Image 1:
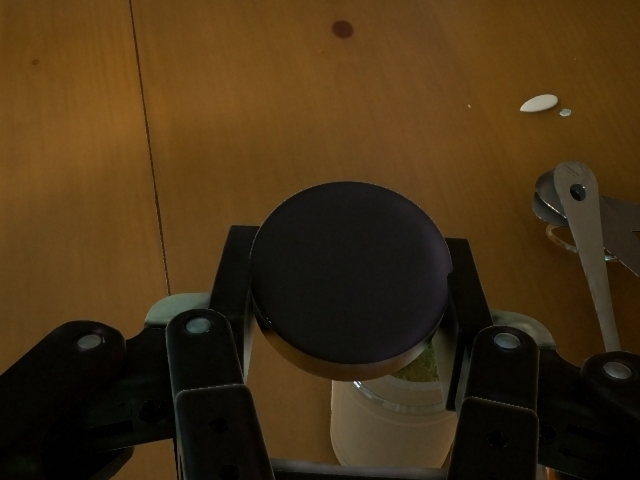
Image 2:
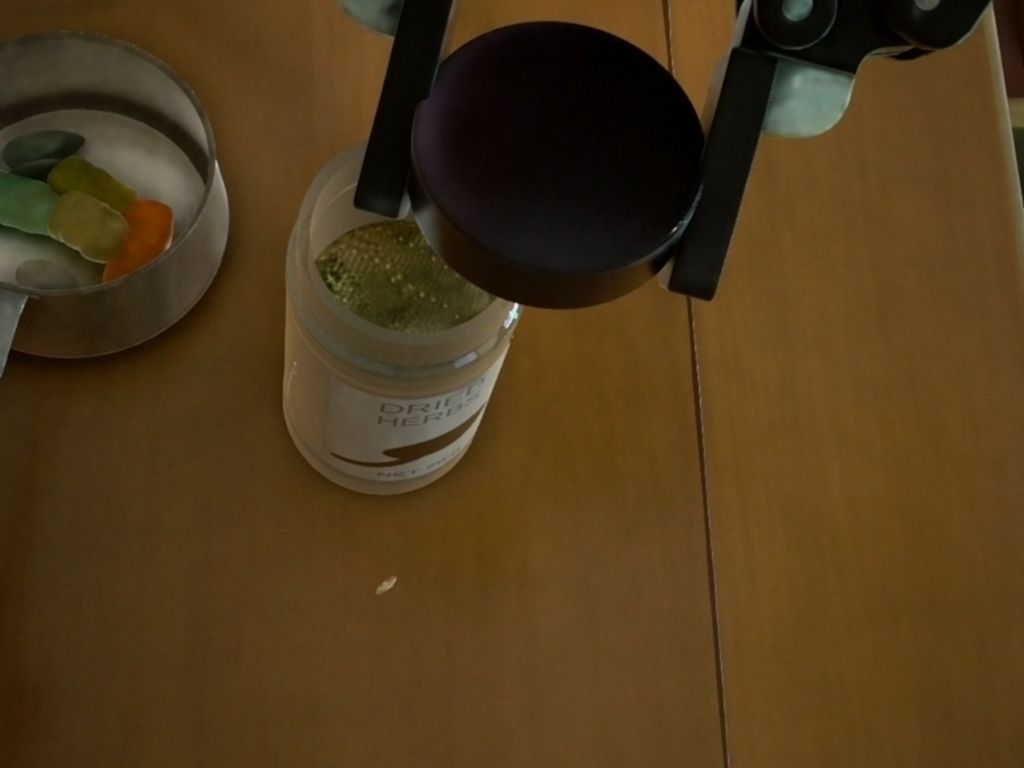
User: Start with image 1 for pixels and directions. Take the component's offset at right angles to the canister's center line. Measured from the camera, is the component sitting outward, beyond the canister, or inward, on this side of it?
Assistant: Inward
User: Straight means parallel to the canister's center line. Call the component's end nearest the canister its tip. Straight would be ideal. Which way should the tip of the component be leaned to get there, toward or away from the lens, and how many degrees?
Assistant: Toward the lens, 4.8°
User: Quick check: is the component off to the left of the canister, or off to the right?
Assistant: It's off to the left.
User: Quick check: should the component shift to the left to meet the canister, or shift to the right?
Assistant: It should shift to the right.
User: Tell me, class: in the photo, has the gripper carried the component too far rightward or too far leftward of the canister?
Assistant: It has carried it too far leftward.
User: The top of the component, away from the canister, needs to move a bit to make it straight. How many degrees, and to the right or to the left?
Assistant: 2.4° to the left
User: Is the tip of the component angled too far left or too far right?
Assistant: Too far left
